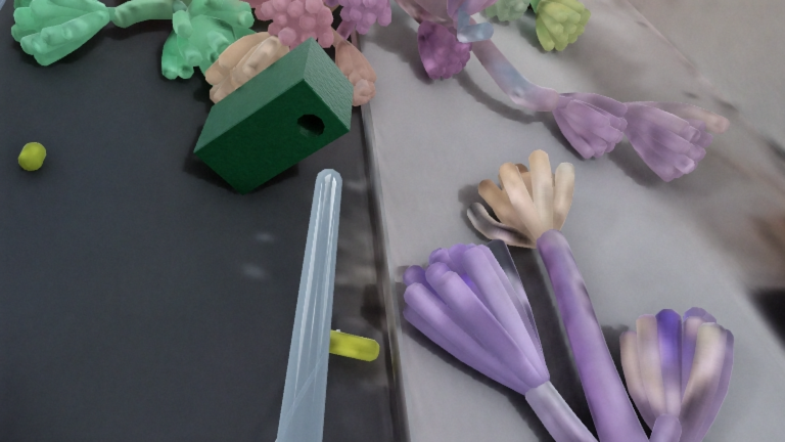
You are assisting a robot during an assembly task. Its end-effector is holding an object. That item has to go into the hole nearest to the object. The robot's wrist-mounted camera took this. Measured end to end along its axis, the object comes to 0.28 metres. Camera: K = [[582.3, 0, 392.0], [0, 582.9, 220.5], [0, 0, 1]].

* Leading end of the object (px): (329, 175)
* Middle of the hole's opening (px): (310, 126)
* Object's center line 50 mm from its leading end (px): (315, 303)
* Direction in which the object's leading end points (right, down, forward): [-0.03, -0.56, 0.83]
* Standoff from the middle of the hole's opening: 19 mm
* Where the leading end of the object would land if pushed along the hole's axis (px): (334, 134)
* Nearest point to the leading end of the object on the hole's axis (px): (303, 167)
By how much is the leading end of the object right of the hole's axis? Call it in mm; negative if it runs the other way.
7
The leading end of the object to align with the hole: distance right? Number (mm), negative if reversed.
-7
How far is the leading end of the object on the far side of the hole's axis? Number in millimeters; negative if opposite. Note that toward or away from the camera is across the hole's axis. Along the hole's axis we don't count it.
1
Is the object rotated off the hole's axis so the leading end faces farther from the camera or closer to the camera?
Farther
